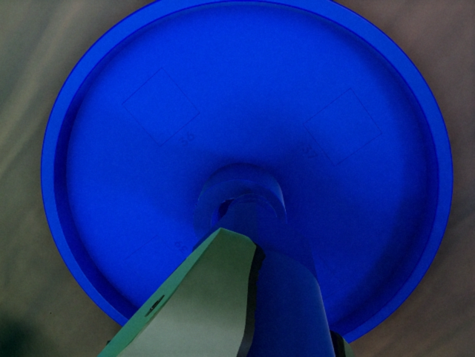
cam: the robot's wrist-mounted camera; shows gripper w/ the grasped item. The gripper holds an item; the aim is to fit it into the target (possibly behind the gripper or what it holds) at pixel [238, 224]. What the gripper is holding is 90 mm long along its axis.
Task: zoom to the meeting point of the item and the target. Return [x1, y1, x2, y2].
[140, 77, 420, 357]
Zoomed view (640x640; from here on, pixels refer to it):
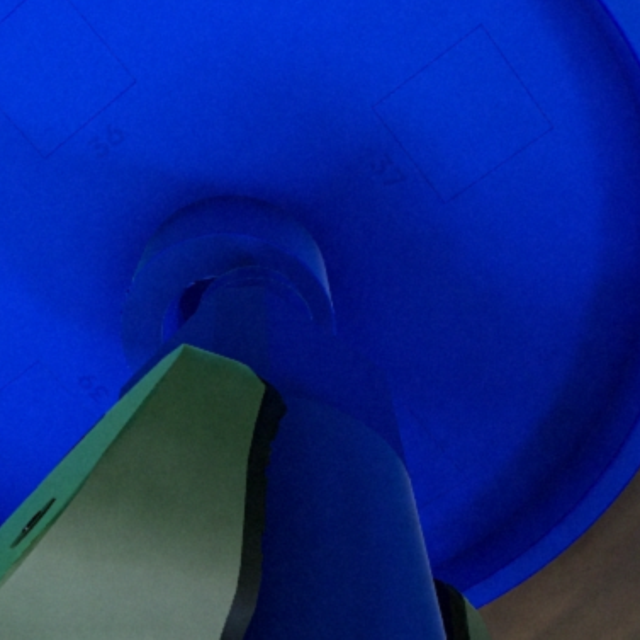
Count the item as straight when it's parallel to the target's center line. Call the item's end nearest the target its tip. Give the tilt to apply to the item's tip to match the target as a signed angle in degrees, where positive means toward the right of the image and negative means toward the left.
+2.1°
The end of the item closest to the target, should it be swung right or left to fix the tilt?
It should be swung right.
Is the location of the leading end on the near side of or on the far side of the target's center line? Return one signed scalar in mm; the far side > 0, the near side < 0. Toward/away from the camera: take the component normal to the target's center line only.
-10.5
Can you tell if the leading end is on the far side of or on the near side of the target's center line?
Near side
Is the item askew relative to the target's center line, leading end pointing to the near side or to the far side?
Near side
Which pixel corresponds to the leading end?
(253, 300)
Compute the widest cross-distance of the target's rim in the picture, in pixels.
128
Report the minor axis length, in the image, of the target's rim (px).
115
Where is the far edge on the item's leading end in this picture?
(250, 337)
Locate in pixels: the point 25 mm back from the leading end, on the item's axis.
(254, 390)
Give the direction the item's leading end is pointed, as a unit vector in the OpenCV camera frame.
[0.03, -0.51, 0.86]
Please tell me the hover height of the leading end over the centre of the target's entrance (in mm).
5.2
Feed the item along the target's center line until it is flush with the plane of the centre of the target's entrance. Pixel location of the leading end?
(254, 290)
